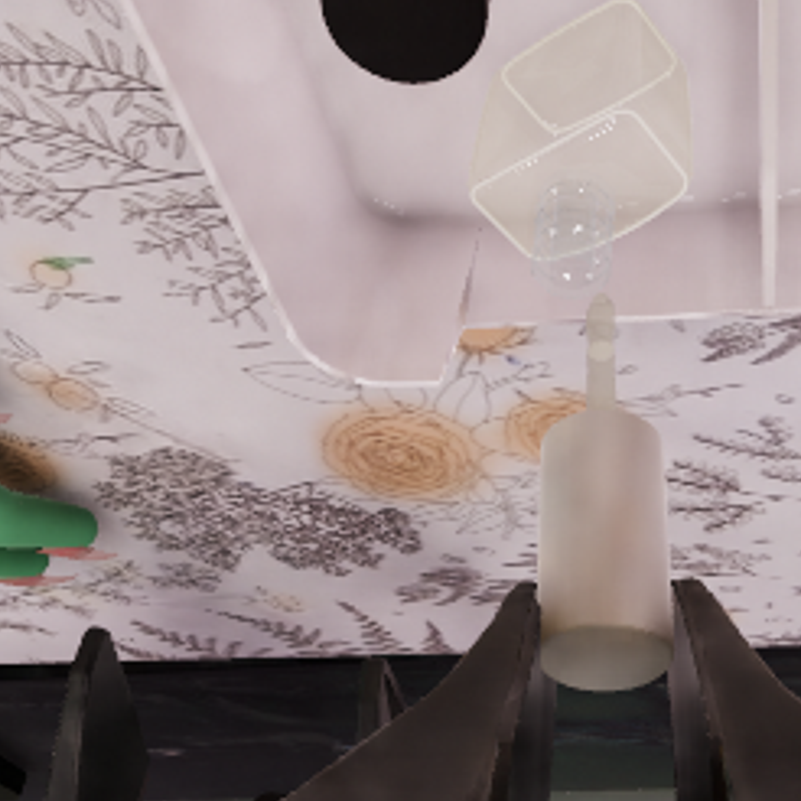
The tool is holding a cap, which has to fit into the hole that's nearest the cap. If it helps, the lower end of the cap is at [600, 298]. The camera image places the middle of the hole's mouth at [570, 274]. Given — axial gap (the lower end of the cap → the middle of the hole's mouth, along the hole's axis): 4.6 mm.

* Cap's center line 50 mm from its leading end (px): [604, 604]
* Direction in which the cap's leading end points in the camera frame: [0.00, -0.80, 0.60]
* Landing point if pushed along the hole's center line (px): [601, 274]
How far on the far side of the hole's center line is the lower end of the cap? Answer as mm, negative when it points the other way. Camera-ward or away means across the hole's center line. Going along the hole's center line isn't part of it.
-0.5
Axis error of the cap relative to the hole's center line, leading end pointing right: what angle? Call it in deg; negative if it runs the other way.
-3
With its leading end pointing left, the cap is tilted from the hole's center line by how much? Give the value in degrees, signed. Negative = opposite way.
3
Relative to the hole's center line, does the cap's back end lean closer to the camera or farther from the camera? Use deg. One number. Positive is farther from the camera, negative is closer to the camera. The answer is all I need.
-4
